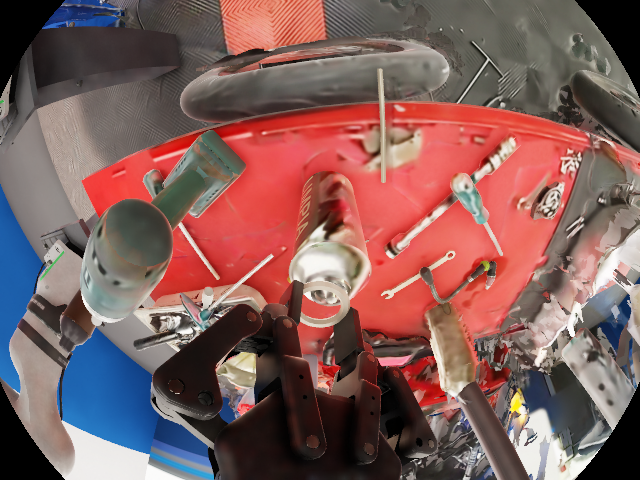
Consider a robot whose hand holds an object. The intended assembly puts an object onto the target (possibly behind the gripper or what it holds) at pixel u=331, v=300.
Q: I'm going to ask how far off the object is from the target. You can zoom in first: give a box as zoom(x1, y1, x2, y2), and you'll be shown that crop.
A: zoom(260, 230, 360, 330)
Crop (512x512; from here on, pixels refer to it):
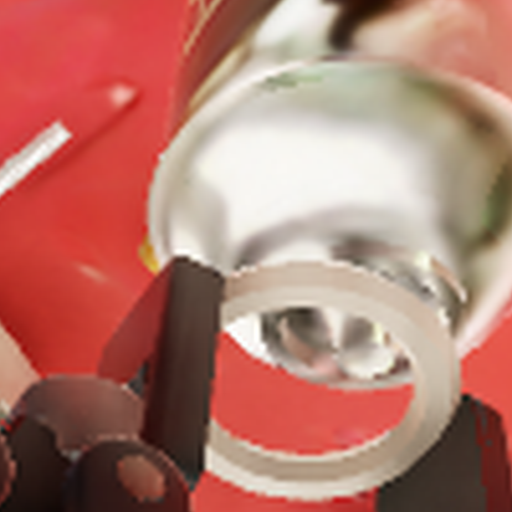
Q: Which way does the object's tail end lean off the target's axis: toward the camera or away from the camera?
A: Toward
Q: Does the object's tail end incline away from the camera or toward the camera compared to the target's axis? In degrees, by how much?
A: Toward, 11°
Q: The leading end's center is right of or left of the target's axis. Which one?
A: Left
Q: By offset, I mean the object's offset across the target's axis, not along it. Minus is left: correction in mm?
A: 8 mm
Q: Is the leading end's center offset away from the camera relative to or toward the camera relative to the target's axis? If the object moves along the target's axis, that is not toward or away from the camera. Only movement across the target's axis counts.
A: Toward
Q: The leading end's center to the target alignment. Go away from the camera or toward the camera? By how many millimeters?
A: Away, 4 mm
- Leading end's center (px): (306, 373)
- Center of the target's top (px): (364, 359)
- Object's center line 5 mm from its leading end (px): (305, 398)
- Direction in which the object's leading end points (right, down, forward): [0.02, -0.45, 0.89]
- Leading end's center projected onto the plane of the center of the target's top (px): (306, 339)
